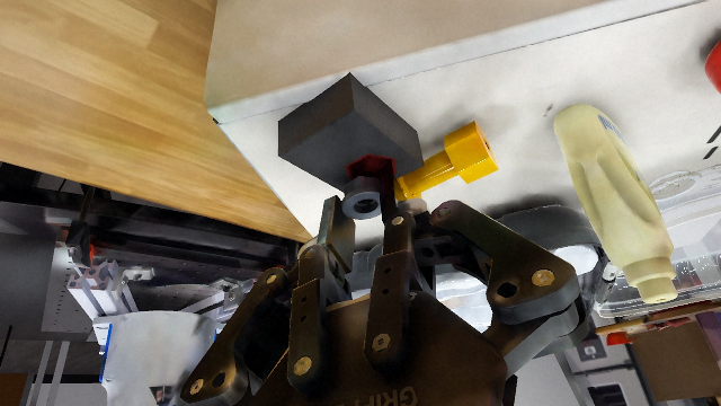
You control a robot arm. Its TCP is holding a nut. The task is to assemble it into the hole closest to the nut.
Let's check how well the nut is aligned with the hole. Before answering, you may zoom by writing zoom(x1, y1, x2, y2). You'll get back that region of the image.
zoom(290, 120, 420, 250)
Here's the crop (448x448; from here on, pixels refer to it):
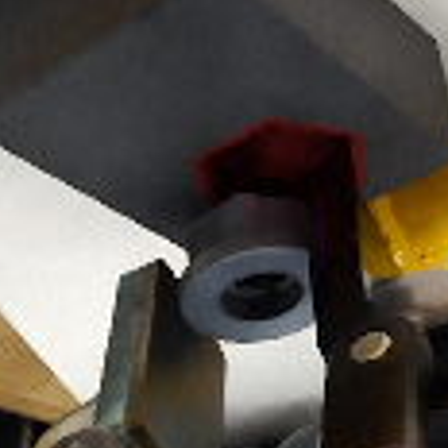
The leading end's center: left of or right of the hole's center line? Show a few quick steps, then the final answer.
Leading end at x=248, y=234, hole at x=280, y=174
Gap along the axis ≈ 4.0 mm
Pushed straight in, it lands at x=245, y=212
Its miss has a component of 39.2 px left
Scale that way ≈ 6.73 px/mm
Offset = 39.2 / 6.73 = 5.8 mm
Final answer: Left
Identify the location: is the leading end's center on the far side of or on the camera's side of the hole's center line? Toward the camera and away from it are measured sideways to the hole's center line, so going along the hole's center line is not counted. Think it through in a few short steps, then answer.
Leading end at x=248, y=234, hole at x=280, y=174
Gap along the axis ≈ 4.0 mm
Pushed straight in, it lands at x=245, y=212
Its miss has a component of 32.7 px away from the camera
Scale that way ≈ 3.69 px/mm
Offset = 32.7 / 3.69 = 8.9 mm
Final answer: Far side
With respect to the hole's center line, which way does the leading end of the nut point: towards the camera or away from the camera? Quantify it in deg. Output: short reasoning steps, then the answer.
Leading end at x=248, y=234
10 mm back along its center line: x=259, y=288
If it were straight, that would be at x=255, y=292
The difference has a component of 3.2 px towards the camera
At about 3.35 px/mm, that's 3.2 / 3.35 = 1.0 mm
Its rear end leans asin(1.0 / 10) = 6° that way, so its leading end points away from the camera
Final answer: Away, 6 deg
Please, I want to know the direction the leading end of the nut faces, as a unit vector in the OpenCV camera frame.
[-0.16, -0.80, 0.57]
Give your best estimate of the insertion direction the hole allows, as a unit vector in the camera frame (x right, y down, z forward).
[-0.10, -0.86, 0.49]
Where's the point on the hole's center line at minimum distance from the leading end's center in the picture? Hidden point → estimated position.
x=283, y=197
